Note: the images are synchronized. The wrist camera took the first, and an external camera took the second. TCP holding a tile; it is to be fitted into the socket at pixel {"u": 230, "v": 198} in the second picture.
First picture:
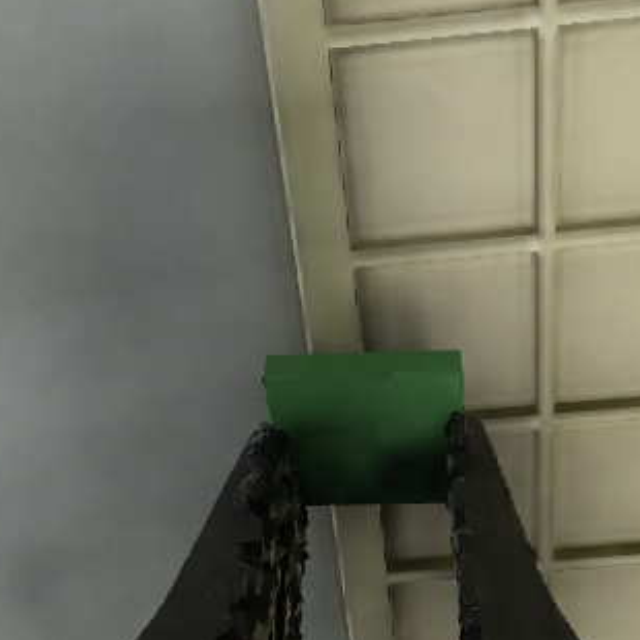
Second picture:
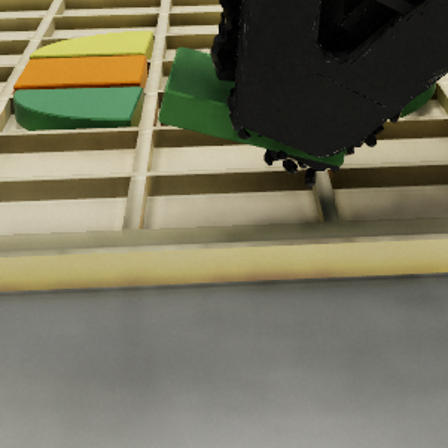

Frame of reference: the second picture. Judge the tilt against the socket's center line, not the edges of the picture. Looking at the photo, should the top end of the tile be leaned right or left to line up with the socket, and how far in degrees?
Left, 16°
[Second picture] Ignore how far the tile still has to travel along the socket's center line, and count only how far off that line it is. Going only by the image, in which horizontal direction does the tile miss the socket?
Rightward
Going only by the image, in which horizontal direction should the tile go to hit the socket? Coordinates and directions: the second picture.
Leftward
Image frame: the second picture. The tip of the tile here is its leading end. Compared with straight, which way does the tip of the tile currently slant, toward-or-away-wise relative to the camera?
Away from the camera
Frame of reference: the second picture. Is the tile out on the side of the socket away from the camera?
No
